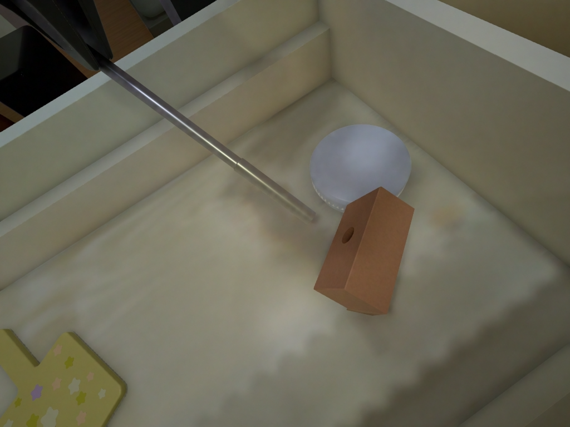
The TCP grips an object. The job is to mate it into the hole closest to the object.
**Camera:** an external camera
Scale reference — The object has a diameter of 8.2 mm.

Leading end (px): (311,218)
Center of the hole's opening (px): (347,235)
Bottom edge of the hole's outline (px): (342,243)
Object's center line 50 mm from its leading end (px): (237,163)
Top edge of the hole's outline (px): (353,227)
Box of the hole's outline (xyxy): [341, 227, 354, 243]
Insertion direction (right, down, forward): [0.85, 0.51, 0.15]
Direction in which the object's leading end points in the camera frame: [0.80, 0.59, 0.10]
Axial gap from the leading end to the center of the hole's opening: 24.4 mm
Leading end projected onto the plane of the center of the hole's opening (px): (346,239)
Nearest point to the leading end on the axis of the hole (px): (313,213)
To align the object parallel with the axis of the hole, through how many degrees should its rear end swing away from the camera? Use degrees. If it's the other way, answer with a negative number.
-3
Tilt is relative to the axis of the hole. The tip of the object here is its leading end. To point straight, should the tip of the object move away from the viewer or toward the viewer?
away
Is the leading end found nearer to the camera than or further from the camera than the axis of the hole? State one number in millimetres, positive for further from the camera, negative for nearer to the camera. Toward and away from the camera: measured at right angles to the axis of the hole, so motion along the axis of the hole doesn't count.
-2.0
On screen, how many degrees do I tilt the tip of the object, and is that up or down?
5°, up
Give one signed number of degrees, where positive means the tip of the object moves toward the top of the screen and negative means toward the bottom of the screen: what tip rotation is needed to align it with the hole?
5
